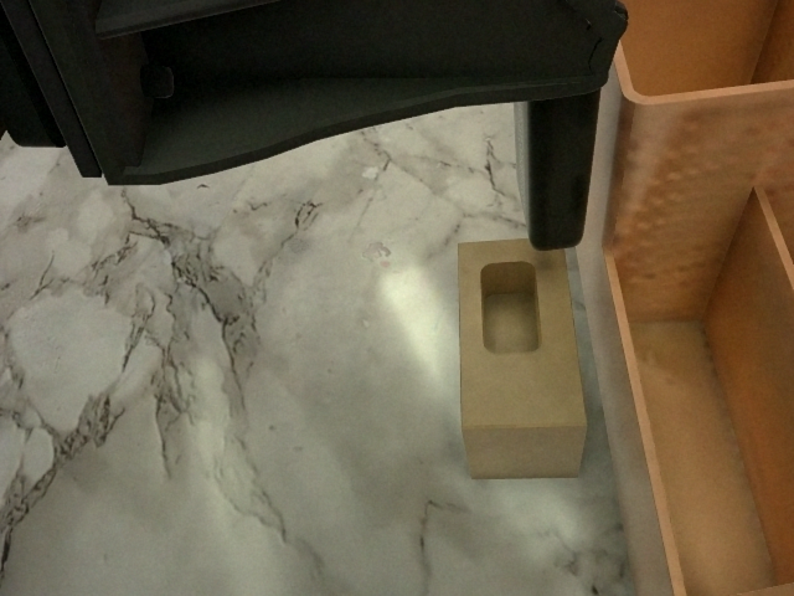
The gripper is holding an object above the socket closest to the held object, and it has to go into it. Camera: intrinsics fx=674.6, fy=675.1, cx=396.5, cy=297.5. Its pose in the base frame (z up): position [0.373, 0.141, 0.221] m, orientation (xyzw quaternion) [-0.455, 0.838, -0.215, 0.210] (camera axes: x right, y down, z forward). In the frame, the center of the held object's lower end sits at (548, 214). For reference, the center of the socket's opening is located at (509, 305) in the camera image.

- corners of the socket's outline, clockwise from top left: (479, 263), (534, 260), (543, 351), (483, 354)
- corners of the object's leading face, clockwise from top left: (516, 181), (564, 174), (584, 249), (531, 256)
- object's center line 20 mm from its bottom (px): (550, 152)
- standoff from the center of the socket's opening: 17.4 mm
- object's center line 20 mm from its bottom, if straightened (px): (551, 153)
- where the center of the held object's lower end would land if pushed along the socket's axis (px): (546, 257)
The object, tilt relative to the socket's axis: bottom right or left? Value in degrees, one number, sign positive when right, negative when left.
0
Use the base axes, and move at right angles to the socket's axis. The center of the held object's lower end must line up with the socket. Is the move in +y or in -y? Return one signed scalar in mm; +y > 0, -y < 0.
16.4
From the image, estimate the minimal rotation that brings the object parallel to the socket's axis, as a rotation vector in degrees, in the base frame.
[0, -1, 0]
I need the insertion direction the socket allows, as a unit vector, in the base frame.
[0.00, 0.00, -1.00]
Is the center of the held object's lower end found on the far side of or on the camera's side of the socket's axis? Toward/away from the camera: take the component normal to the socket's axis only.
far side
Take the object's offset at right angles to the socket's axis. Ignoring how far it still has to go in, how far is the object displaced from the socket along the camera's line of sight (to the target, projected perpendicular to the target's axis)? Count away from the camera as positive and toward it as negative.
+15.0 mm
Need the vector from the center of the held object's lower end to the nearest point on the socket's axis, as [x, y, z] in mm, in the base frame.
[-6.5, 16.4, 0.0]
